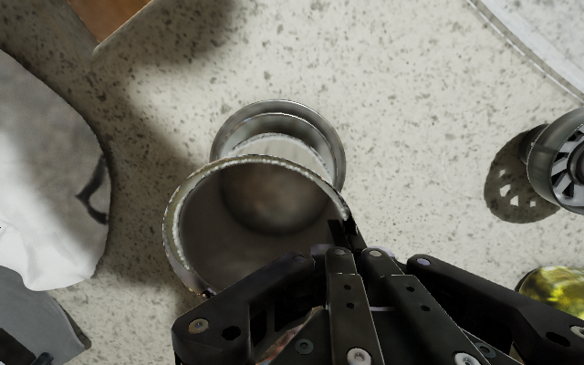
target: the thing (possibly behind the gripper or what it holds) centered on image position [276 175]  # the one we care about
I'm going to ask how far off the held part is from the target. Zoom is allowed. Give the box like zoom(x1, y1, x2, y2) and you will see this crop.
zoom(190, 50, 410, 270)
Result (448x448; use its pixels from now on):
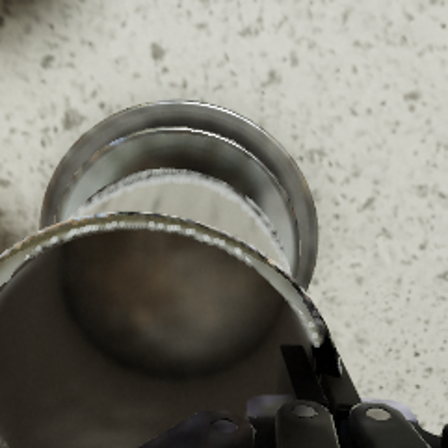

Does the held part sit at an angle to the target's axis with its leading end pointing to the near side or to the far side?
near side

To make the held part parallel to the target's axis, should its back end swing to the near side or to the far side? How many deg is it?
4° to the near side

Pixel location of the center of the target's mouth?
(175,254)

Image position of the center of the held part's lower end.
(172,279)

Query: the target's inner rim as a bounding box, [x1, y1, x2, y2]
[56, 132, 294, 361]

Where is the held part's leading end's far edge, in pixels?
(153,372)

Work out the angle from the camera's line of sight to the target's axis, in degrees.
18

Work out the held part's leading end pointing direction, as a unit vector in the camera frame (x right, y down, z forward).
[0.04, -0.38, 0.92]

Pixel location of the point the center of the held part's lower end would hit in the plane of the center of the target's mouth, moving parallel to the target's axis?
(177,254)
